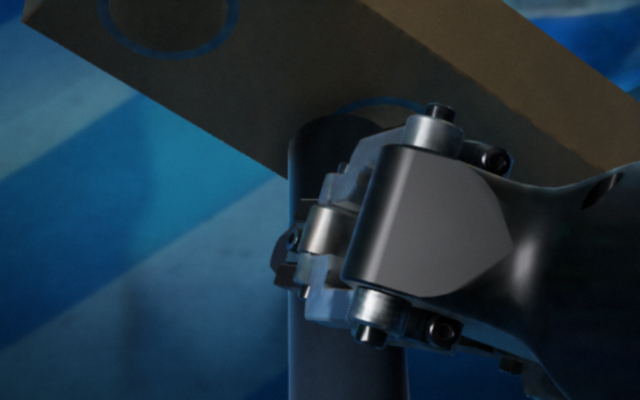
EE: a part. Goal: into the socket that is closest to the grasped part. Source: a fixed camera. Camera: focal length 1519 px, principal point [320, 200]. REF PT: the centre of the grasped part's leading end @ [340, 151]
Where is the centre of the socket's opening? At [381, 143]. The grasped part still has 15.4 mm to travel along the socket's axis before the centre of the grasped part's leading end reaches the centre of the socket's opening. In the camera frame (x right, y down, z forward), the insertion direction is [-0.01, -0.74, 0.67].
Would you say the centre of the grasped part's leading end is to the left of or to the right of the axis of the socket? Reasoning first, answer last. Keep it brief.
Leading end at [340, 151], socket at [381, 143]
Gap along the axis ≈ 15.4 mm
Pushed straight in, it lands at [339, 109]
Its miss has a component of 40.9 px to the left
Scale that way ≈ 3.74 px/mm
Offset = 40.9 / 3.74 = 10.9 mm
Final answer: Left
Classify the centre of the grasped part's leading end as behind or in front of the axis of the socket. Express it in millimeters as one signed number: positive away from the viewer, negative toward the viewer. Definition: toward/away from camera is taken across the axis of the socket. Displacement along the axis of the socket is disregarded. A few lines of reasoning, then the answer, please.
Leading end at [340, 151], socket at [381, 143]
Gap along the axis ≈ 15.4 mm
Pushed straight in, it lands at [339, 109]
Its miss has a component of 35.2 px toward the viewer
Scale that way ≈ 2.64 px/mm
Offset = 35.2 / 2.64 = 13.3 mm
Final answer: -13.3
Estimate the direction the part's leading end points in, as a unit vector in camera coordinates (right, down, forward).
[-0.02, -0.74, 0.68]
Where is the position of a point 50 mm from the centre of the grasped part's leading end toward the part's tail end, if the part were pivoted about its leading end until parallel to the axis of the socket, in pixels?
[343, 304]
